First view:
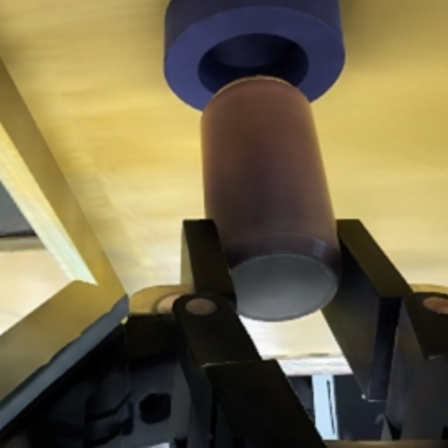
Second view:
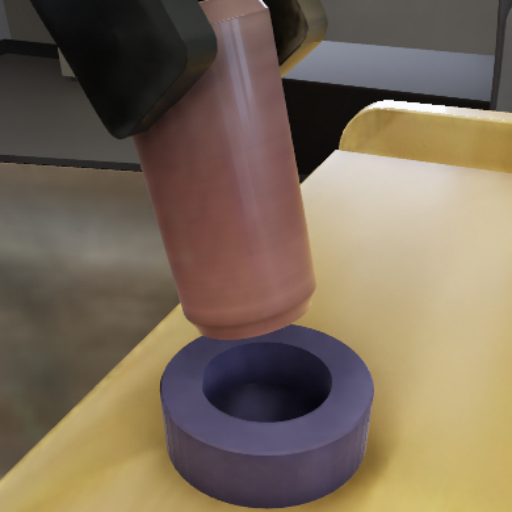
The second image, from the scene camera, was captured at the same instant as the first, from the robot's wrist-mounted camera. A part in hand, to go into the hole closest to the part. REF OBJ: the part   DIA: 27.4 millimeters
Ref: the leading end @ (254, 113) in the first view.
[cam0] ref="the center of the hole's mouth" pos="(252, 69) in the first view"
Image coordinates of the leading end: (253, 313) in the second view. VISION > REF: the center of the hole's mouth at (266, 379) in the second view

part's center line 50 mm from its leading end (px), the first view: (275, 272)
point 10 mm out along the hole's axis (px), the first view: (254, 101)
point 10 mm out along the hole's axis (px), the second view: (266, 341)
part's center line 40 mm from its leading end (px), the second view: (204, 102)
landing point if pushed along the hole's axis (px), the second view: (253, 375)
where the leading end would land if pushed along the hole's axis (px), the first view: (252, 62)

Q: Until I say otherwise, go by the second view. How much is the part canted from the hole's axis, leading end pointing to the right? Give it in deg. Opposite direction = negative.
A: 12.1

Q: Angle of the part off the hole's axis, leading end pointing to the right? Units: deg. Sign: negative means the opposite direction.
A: 12.1

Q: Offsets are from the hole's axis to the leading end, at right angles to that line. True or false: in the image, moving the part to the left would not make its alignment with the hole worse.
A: False

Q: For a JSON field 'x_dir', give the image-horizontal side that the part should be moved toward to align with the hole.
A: right

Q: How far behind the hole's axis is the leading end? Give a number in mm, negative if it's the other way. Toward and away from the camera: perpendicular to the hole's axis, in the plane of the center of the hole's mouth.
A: 1.3

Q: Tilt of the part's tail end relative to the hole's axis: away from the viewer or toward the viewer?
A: away
